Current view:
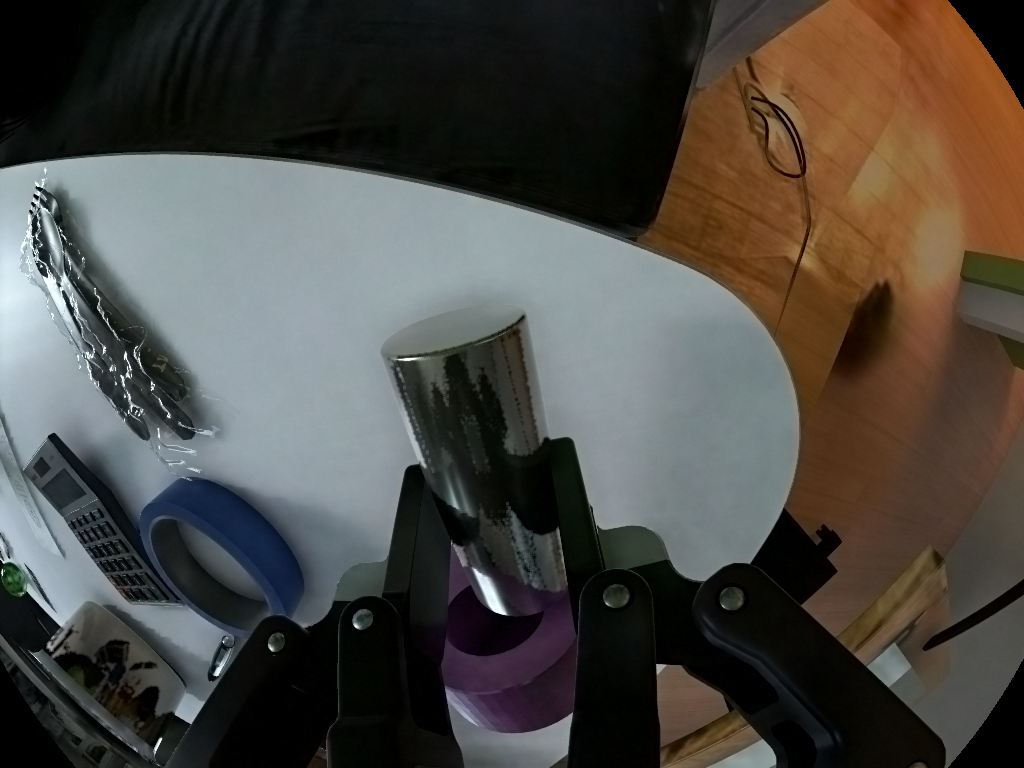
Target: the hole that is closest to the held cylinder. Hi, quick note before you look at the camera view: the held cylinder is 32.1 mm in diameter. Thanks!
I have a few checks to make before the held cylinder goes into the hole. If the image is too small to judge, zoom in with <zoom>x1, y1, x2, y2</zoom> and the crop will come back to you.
<zoom>210, 140, 770, 700</zoom>
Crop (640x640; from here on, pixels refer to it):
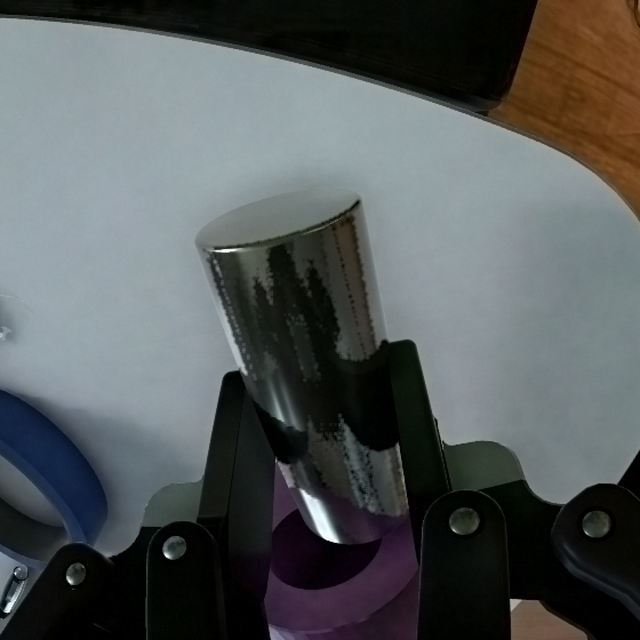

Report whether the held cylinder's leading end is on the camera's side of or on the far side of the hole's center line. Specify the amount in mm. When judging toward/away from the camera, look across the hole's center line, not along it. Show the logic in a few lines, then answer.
Leading end at (357, 497), hole at (323, 539)
Gap along the axis ≈ 7.5 mm
Pushed straight in, it lands at (364, 514)
Its miss has a component of 6.6 px away from the camera
Scale that way ≈ 2.5 px/mm
Offset = 6.6 / 2.5 = 2.6 mm
So: far side, 2.6 mm

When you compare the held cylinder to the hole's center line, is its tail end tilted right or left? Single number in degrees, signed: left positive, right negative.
-3

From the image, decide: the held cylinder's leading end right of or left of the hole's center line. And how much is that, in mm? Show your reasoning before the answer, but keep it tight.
Leading end at (357, 497), hole at (323, 539)
Gap along the axis ≈ 7.5 mm
Pushed straight in, it lands at (364, 514)
Its miss has a component of 48.6 px right
Scale that way ≈ 3.52 px/mm
Offset = 48.6 / 3.52 = 13.8 mm
So: right, 13.8 mm

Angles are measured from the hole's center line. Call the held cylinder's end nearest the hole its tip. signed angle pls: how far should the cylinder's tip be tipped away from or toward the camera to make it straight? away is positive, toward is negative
-7°
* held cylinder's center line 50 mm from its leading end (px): (314, 353)
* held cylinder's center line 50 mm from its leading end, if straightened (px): (296, 346)
